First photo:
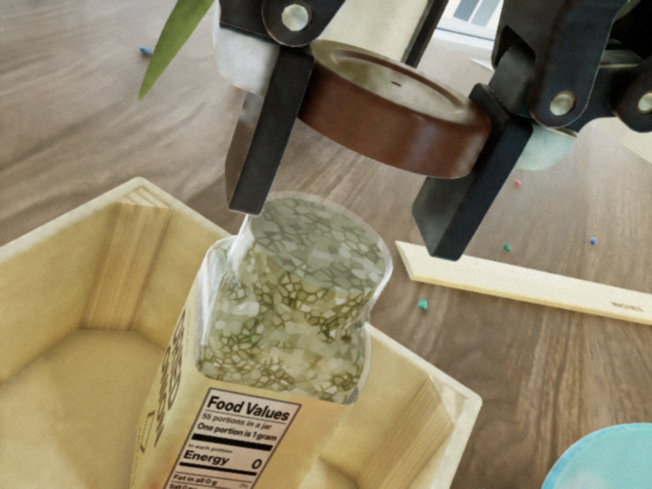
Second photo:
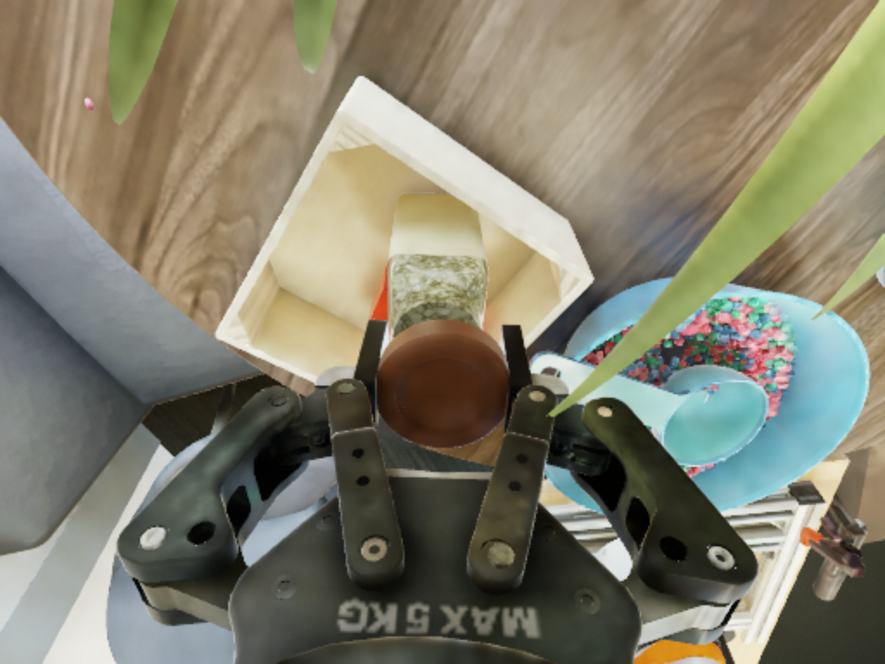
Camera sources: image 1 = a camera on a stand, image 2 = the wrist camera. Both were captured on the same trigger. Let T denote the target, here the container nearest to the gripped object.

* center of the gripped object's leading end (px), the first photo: (376, 129)
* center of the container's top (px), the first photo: (322, 238)
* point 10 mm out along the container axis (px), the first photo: (339, 205)
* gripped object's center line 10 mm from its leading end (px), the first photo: (394, 87)
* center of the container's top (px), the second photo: (436, 340)
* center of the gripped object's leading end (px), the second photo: (442, 376)
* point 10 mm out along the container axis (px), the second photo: (436, 356)
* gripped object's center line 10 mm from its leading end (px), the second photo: (443, 393)
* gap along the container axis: 2.78 cm
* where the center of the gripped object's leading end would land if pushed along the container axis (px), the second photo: (442, 328)
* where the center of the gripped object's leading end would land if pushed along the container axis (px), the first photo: (327, 225)
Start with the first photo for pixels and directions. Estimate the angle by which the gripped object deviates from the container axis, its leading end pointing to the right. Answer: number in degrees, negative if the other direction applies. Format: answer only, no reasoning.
3
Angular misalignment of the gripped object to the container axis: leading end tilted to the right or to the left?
right
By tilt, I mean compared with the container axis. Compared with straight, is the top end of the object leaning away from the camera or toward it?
Away
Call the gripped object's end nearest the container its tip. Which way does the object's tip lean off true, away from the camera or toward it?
Toward
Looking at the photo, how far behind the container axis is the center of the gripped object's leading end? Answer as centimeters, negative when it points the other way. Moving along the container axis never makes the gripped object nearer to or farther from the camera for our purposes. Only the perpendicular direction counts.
0.61
